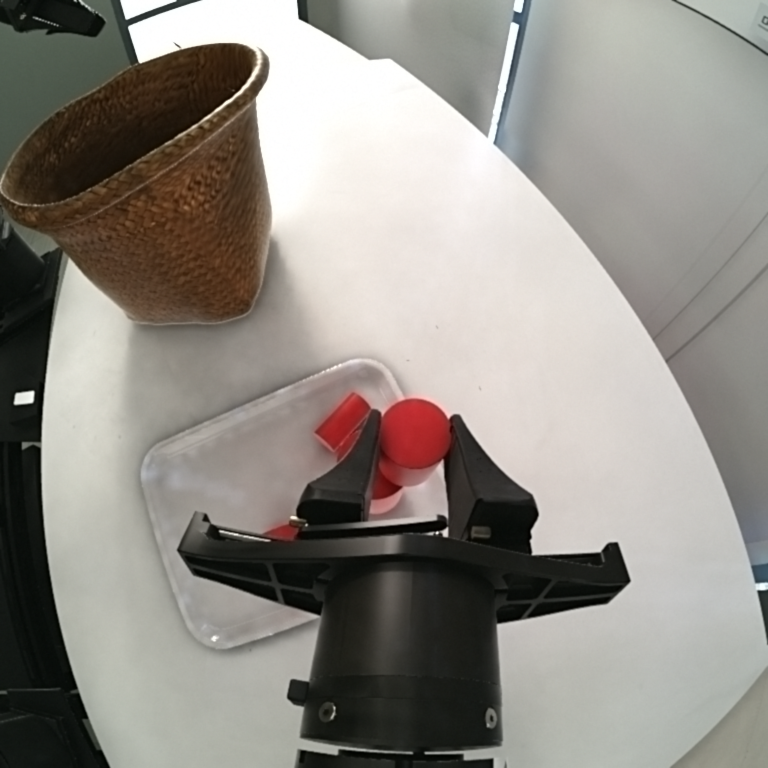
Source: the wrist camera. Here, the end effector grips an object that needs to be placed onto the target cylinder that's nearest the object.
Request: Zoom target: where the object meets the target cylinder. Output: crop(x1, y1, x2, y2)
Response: crop(270, 330, 500, 560)
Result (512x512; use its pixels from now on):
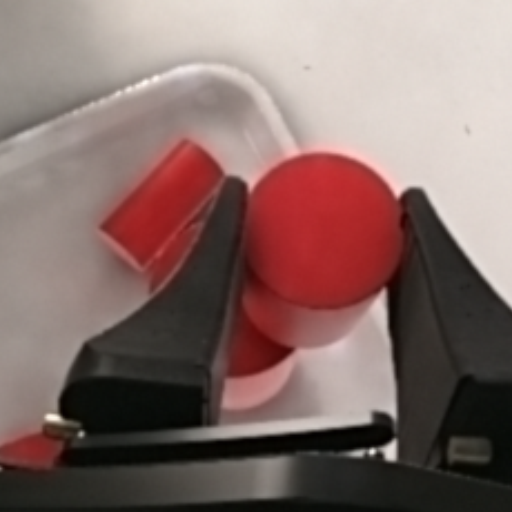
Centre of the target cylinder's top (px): (232, 294)
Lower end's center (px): (306, 284)
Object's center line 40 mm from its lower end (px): (320, 240)
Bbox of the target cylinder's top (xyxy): [147, 215, 316, 377]
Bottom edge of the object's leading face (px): (307, 349)
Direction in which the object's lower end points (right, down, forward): [-0.02, 0.42, 0.91]
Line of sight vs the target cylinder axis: 13°
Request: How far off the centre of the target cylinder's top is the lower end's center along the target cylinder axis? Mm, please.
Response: Unclear from nearly end-on: probably 0 to 23 mm. A look from the side would help.
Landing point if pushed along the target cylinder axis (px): (305, 288)
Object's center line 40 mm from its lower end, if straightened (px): (320, 239)
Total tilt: 0°
